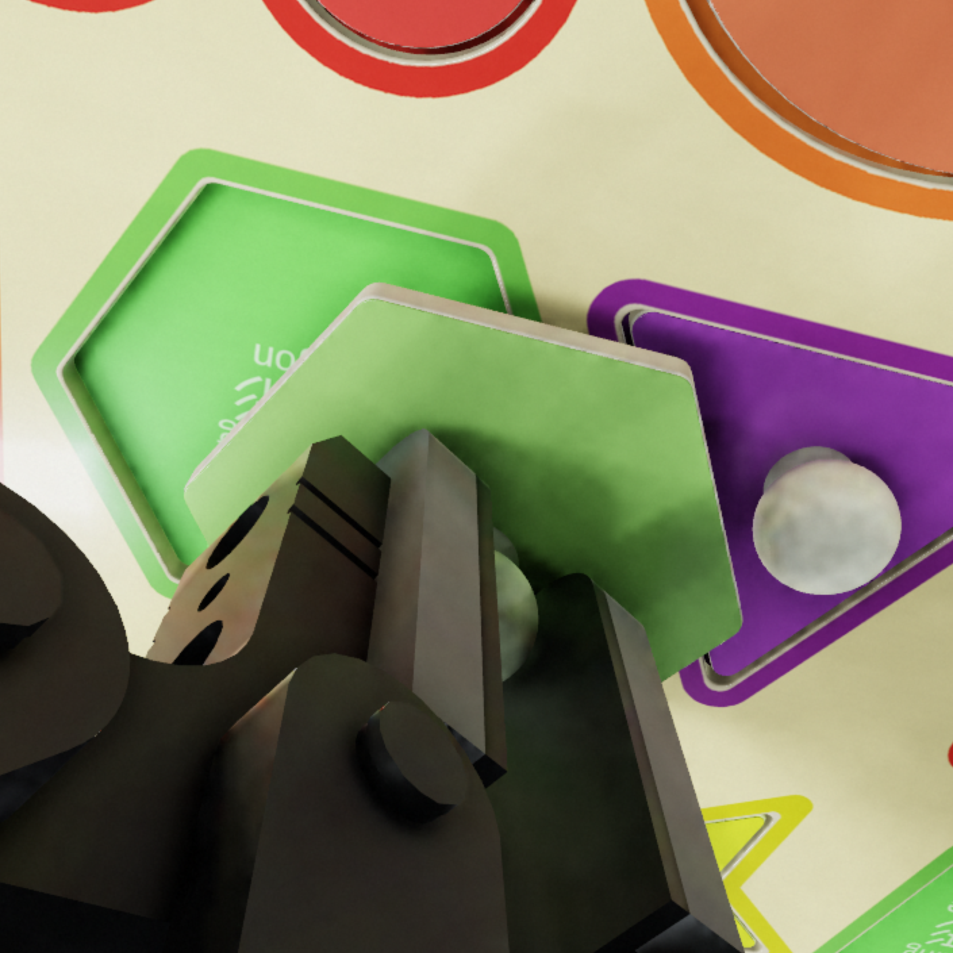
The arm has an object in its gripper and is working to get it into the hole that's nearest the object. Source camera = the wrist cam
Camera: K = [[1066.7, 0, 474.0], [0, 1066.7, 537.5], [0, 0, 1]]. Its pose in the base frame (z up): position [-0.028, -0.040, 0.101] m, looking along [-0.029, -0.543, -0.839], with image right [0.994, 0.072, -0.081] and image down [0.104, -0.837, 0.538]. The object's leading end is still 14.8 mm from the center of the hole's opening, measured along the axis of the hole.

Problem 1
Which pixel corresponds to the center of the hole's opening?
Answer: (314, 432)
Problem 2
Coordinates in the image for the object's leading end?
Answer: (469, 540)
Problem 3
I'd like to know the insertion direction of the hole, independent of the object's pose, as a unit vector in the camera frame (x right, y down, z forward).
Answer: [0.08, -0.54, 0.84]
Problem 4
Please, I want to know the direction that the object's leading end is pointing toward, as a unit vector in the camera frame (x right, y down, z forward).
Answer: [0.09, -0.57, 0.81]
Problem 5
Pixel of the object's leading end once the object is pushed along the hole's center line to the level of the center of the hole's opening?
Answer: (482, 461)
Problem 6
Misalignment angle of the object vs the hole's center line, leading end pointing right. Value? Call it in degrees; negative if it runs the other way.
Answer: 0
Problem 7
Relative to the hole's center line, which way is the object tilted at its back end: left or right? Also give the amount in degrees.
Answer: 0 deg
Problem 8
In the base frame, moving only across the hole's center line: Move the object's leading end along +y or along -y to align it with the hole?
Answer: +y
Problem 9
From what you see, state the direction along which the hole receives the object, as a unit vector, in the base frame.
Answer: [0.00, 0.00, -1.00]
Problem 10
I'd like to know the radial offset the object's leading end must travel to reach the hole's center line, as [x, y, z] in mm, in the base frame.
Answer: [-17.1, 1.4, 0.0]
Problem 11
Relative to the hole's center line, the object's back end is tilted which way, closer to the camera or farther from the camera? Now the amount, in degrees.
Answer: 3 deg farther
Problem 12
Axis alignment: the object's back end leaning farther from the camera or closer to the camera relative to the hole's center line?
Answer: farther
